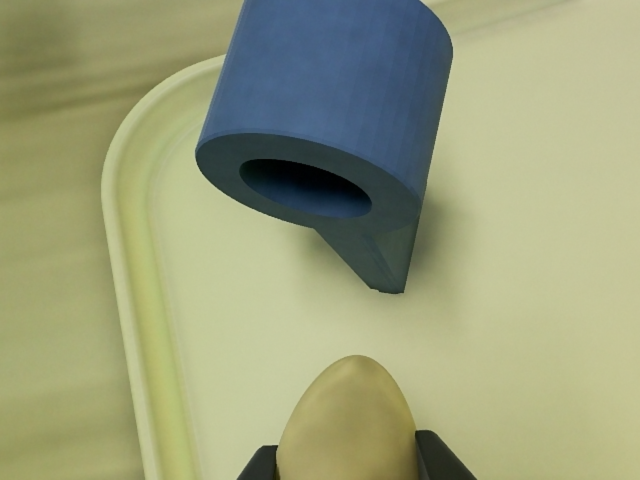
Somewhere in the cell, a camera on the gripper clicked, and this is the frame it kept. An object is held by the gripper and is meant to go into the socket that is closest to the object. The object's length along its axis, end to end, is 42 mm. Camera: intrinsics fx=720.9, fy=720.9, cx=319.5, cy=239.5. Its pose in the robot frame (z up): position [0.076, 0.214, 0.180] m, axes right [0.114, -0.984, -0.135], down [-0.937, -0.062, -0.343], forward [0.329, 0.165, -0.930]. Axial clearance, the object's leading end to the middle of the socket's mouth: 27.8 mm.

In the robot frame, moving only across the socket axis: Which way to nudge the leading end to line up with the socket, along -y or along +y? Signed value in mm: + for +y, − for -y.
+16.3

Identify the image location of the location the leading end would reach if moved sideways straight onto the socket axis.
[266, 339]

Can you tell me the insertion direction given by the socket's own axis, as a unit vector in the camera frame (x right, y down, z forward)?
[0.24, -0.92, 0.31]

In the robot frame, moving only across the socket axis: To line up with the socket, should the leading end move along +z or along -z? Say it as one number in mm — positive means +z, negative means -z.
-3.7

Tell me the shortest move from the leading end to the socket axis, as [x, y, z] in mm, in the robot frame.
[2.0, 16.3, -3.7]

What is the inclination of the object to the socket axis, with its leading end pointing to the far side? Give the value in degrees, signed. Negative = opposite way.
+5

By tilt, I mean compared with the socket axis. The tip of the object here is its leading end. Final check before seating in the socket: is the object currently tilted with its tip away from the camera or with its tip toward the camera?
It is tilted with its tip 5° away from the camera.

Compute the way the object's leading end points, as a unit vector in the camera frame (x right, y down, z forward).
[0.10, -0.91, 0.40]

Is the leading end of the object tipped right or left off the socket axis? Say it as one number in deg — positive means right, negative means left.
-8

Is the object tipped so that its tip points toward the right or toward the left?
Its tip points toward the left.

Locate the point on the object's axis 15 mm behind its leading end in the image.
[352, 453]

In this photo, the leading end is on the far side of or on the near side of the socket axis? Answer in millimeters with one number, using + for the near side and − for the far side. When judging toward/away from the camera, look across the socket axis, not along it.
+6.7

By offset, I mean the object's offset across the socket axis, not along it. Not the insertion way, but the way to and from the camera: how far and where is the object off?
6.7 mm too close to the camera

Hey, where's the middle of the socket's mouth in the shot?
[306, 189]

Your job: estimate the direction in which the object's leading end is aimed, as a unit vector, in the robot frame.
[1.00, 0.03, -0.07]

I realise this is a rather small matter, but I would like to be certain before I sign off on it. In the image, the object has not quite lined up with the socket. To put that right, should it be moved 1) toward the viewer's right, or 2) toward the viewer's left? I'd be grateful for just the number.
2

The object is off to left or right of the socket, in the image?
Right

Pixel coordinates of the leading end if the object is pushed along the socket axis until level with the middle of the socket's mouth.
[395, 196]

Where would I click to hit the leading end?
[359, 355]

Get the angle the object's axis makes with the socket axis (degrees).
9°
